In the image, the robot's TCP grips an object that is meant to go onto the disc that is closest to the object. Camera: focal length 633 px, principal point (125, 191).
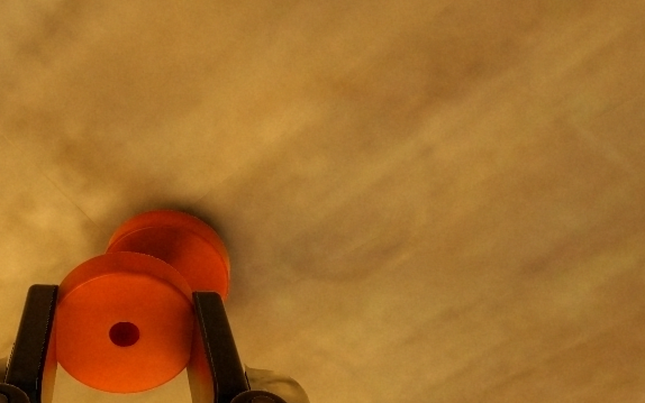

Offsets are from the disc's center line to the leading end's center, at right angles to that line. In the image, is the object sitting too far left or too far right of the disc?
Left
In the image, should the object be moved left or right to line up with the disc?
Right
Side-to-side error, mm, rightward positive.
-8.3 mm
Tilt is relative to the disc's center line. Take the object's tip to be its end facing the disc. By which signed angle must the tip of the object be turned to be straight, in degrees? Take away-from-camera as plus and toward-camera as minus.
-2°
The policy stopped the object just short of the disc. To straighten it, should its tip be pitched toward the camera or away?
Its tip should be pitched toward the camera.
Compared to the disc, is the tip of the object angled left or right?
Left.
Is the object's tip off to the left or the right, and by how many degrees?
The left, 10°
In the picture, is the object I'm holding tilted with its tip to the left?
Yes
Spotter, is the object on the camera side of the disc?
Yes
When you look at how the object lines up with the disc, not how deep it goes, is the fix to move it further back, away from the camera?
Yes
